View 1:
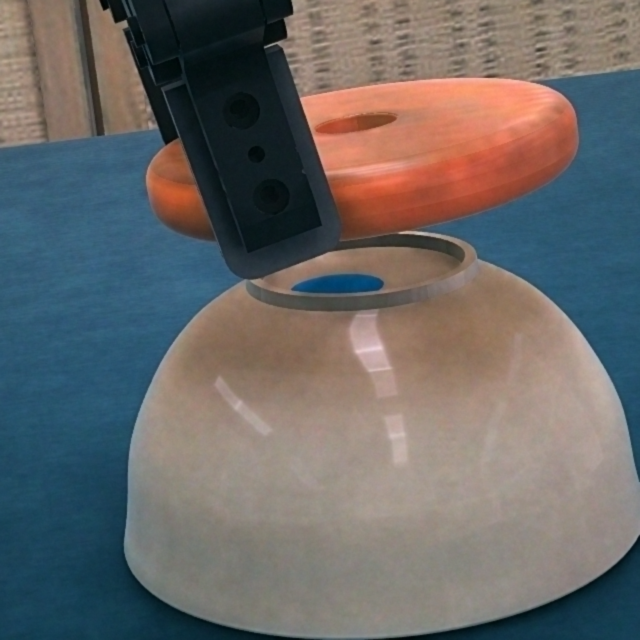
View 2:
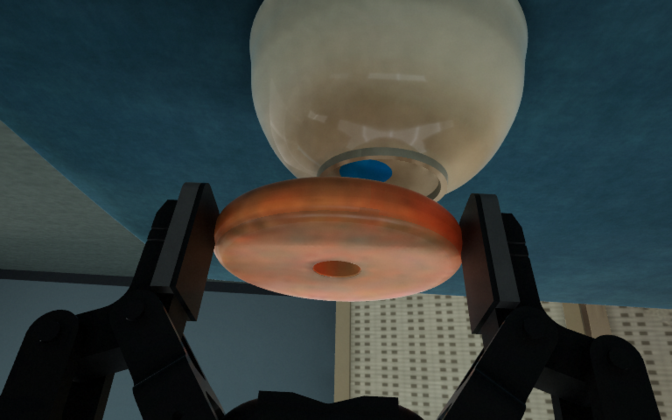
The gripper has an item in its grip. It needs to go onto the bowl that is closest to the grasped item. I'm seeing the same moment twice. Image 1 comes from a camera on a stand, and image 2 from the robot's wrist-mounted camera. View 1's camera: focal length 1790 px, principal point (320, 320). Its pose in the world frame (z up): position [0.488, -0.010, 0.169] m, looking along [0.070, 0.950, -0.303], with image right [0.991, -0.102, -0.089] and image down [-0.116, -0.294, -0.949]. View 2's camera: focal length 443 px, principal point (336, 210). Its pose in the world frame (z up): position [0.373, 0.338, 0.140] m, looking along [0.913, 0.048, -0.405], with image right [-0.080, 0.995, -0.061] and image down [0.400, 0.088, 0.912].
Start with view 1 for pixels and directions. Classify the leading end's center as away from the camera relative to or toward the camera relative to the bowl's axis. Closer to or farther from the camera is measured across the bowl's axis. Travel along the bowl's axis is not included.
Toward

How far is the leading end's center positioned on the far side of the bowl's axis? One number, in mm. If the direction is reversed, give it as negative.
-15.3

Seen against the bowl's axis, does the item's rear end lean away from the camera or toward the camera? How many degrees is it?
Away, 0.2 degrees

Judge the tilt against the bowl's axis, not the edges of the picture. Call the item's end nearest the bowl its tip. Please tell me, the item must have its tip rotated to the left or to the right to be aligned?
To the left.

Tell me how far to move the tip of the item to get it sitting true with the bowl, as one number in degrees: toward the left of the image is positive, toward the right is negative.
3.8°
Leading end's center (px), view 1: (366, 187)
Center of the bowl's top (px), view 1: (360, 261)
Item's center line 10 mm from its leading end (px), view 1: (358, 140)
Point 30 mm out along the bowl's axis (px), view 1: (349, 126)
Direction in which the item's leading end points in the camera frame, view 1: [0.15, 0.94, 0.30]
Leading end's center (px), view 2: (338, 234)
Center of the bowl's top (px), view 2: (381, 188)
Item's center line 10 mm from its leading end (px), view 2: (337, 259)
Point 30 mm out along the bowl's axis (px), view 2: (379, 262)
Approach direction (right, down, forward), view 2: [0.06, -0.91, 0.41]
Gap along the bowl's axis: 20.1 mm
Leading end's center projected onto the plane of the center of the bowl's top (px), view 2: (341, 186)
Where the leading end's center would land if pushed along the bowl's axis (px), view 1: (373, 280)
